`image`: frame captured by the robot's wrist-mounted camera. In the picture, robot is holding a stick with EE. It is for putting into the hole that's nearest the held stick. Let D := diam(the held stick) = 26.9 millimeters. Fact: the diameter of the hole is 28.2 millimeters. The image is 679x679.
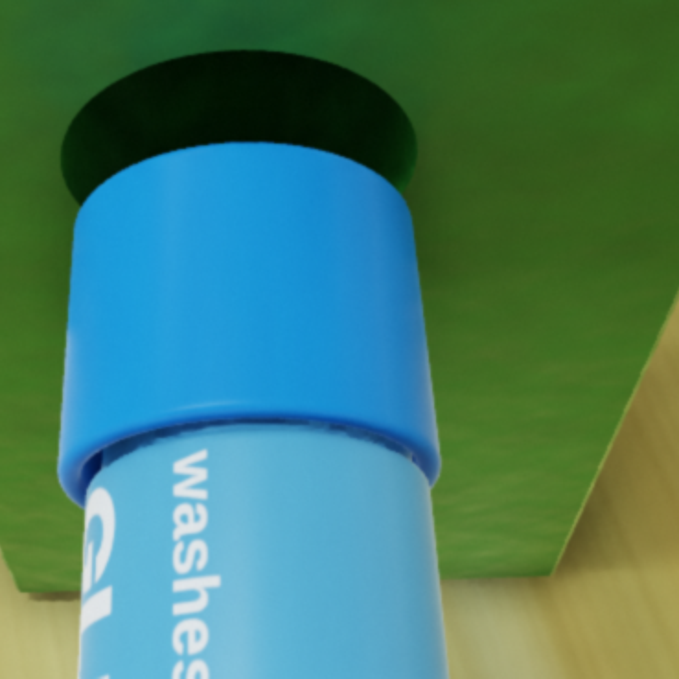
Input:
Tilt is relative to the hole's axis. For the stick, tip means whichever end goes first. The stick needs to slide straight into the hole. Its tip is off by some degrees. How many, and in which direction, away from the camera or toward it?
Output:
3 degrees, toward the camera.
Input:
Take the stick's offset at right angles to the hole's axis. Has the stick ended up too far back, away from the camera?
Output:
Yes
